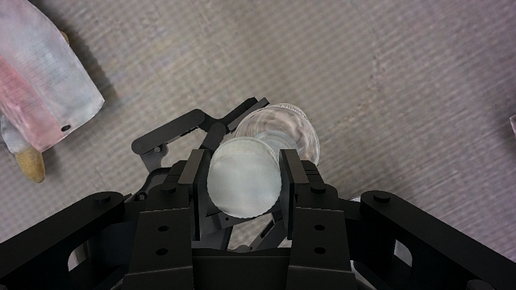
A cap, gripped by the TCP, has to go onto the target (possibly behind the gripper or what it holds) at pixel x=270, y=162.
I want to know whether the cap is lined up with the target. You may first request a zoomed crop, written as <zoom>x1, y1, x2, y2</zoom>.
<zoom>190, 90, 320, 220</zoom>
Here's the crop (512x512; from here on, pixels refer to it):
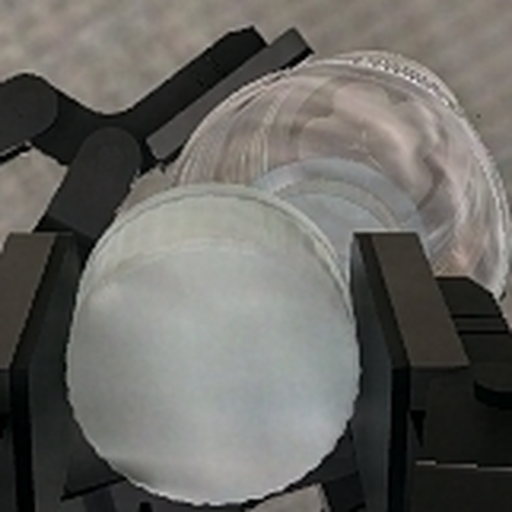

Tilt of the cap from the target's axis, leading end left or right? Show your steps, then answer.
Leading end at [214, 314]
10 mm back along its center line: [212, 352]
If it were straight, that would be at [201, 333]
The difference has a component of 10.1 px right
At about 9.53 px/mm, that's 10.1 / 9.53 = 1.1 mm
Its rear end leans asin(1.1 / 10) = 6° that way, so its leading end points left
Answer: Left

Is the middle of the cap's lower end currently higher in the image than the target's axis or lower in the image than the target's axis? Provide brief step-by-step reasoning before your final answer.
Leading end at [214, 314], target at [314, 285]
Gap along the axis ≈ 33.8 mm
Pushed straight on, it lands at [247, 265]
Its miss has a component of 19.2 px up in the image
Scale that way ≈ 7.4 px/mm
Offset = 19.2 / 7.4 = 2.6 mm
Answer: Higher

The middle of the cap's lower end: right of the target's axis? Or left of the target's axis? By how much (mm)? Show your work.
Leading end at [214, 314], target at [314, 285]
Gap along the axis ≈ 33.8 mm
Pushed straight on, it lands at [247, 265]
Its miss has a component of 66.9 px left
Scale that way ≈ 7.47 px/mm
Offset = 66.9 / 7.47 = 9.0 mm
Answer: 9.0 mm left

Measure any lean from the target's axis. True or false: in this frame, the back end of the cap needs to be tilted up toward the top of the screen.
True
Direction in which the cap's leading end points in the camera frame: [-0.01, -0.33, 0.94]
